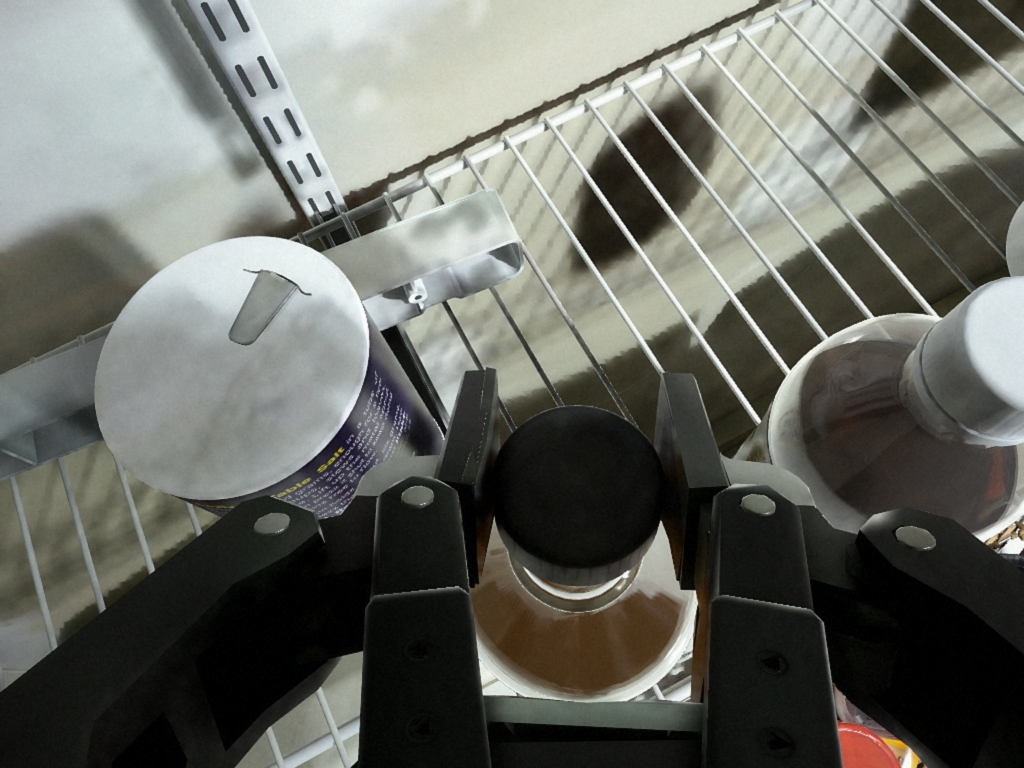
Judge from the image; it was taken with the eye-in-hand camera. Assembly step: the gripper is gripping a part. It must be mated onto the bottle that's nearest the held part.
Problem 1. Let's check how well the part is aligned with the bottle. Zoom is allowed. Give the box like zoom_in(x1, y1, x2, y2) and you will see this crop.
zoom_in(450, 380, 720, 650)
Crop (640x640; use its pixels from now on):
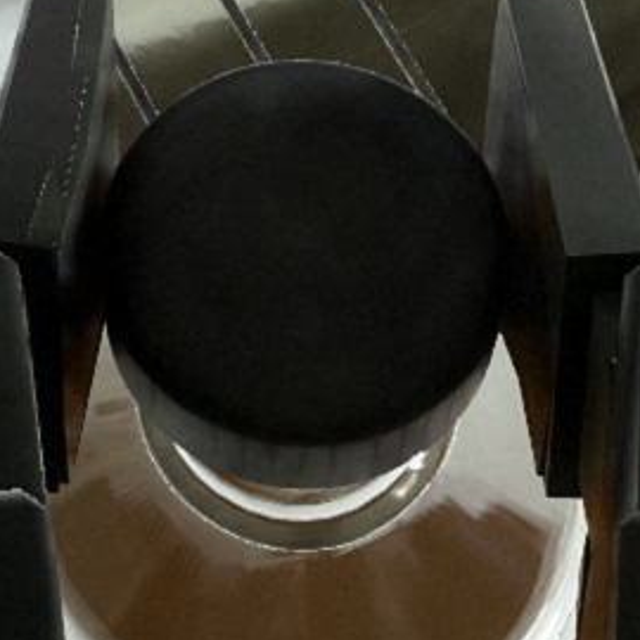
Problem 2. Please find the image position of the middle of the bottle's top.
(296, 355)
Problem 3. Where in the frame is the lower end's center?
(299, 294)
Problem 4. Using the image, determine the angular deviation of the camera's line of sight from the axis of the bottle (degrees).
11
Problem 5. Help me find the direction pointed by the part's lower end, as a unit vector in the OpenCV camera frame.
[0.05, 0.50, 0.87]
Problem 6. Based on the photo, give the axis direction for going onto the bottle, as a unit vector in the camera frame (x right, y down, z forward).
[0.08, 0.37, 0.93]
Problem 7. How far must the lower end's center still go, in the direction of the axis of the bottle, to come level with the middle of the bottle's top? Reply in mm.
Unclear from nearly end-on: probably 8 to 24 mm. A side view would help.
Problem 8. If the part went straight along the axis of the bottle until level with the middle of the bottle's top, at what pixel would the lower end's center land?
(299, 330)
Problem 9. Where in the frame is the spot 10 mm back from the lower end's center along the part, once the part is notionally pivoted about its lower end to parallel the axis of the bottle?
(299, 263)
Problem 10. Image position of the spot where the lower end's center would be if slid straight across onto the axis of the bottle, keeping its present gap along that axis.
(296, 321)
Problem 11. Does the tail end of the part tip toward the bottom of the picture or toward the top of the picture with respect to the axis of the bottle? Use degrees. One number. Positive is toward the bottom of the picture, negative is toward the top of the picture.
-8
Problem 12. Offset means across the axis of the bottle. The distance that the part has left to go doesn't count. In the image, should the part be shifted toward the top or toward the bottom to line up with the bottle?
Toward the bottom
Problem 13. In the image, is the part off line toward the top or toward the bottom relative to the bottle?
Toward the top
